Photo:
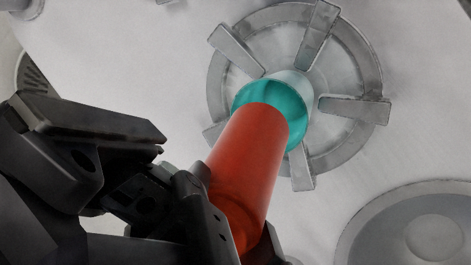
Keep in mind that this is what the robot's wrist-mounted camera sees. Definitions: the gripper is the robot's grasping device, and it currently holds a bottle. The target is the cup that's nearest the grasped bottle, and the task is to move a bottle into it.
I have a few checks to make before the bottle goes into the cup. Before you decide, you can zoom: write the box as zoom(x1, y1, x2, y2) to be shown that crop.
zoom(170, 40, 360, 230)
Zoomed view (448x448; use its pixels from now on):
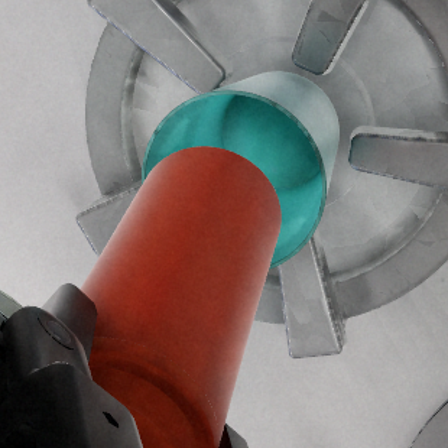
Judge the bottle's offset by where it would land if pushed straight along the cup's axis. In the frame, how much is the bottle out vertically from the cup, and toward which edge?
3.3 mm, toward the bottom edge
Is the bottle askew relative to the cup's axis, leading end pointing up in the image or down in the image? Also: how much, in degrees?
10.2 degrees up
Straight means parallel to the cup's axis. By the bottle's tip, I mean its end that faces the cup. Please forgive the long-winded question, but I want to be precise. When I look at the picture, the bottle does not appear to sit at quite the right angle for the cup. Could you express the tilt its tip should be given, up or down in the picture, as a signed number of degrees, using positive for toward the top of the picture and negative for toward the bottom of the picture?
-10.2°
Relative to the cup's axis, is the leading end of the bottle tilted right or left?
Left
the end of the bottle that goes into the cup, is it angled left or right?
left
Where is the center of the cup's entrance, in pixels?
(231, 184)
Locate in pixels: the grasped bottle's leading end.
(209, 212)
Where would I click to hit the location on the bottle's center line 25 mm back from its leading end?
(187, 263)
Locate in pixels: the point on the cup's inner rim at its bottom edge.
(229, 270)
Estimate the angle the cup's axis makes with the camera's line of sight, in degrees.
19.5
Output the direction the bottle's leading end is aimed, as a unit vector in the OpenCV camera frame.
[0.24, -0.45, 0.86]
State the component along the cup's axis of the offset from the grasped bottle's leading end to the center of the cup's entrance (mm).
14.6
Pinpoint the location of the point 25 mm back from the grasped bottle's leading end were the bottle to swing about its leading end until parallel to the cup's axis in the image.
(181, 244)
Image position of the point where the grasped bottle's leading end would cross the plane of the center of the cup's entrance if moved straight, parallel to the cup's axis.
(223, 196)
